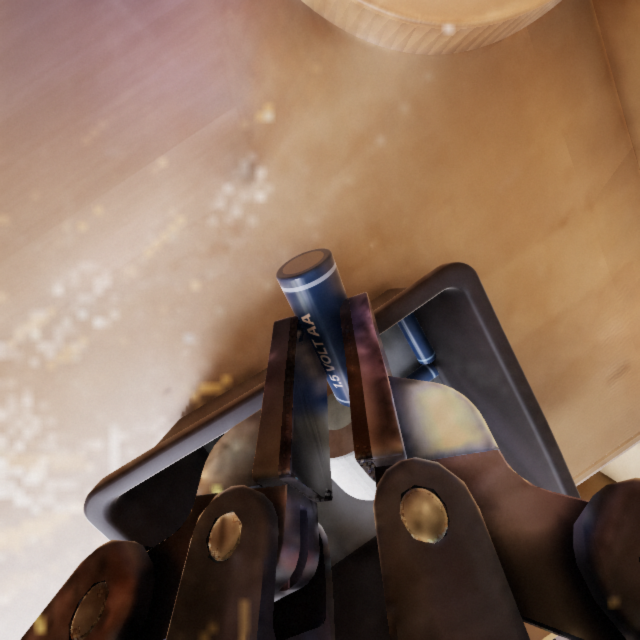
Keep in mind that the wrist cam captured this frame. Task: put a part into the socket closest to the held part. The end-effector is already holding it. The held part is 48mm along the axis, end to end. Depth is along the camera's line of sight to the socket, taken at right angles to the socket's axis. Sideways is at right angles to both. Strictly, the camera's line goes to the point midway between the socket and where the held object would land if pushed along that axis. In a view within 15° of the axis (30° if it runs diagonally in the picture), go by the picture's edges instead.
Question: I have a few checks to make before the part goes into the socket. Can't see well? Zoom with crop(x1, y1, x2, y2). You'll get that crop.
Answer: crop(210, 210, 440, 440)
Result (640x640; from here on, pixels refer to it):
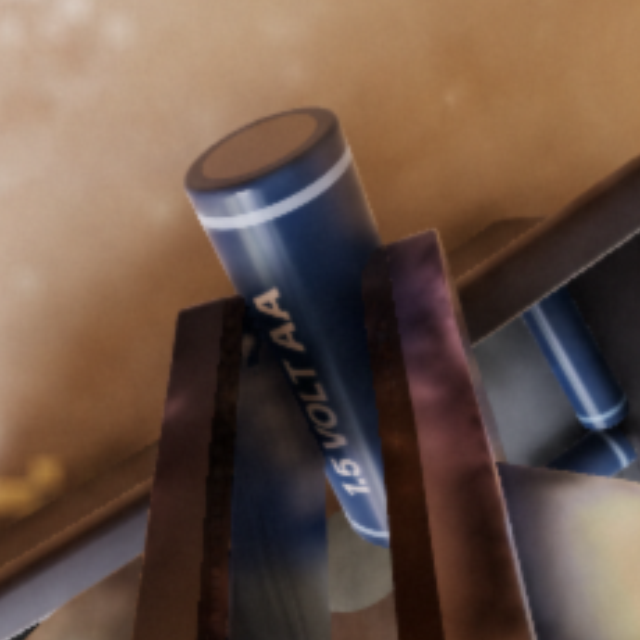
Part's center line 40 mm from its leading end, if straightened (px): (228, 237)
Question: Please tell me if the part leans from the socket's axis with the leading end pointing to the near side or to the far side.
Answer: Far side
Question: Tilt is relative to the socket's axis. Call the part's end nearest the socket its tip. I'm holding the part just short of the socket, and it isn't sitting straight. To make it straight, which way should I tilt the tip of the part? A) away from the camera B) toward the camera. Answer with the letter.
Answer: B
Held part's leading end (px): (407, 502)
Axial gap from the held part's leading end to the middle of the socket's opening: 3.4 mm
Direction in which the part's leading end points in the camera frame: [0.34, 0.77, 0.53]
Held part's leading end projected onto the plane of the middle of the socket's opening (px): (418, 519)
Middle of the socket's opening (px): (357, 551)
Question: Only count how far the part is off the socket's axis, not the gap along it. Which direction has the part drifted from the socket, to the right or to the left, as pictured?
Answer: It has drifted to the right.
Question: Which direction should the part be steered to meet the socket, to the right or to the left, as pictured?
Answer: It should be steered to the left.
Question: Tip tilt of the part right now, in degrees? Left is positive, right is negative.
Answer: +7°
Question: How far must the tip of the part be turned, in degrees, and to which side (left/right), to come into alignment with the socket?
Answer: 7 degrees, right
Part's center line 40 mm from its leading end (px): (286, 222)
